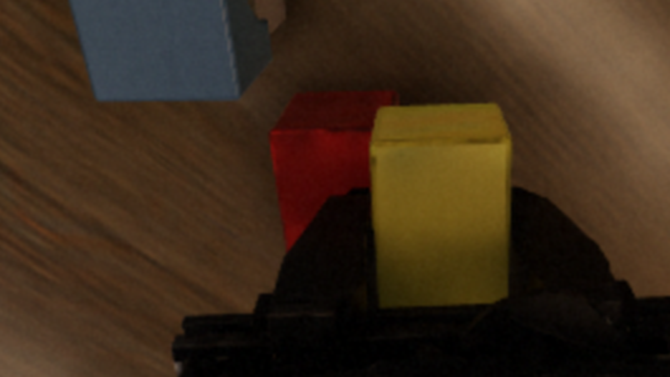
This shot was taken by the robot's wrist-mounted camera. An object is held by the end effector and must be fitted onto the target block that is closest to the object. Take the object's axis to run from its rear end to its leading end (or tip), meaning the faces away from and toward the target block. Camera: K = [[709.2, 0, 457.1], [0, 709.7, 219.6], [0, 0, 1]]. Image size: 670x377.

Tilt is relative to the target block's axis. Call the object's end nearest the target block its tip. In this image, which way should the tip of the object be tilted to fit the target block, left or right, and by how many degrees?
Right, 3 degrees

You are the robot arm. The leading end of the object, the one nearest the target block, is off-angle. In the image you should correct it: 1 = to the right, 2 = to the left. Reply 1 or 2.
1

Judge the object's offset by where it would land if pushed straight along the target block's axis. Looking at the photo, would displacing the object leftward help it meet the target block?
Yes

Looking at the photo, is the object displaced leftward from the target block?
No

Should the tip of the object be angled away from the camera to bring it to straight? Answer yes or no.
no

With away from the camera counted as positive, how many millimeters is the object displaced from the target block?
-13.7 mm

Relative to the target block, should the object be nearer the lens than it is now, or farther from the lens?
Farther

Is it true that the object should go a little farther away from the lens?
Yes
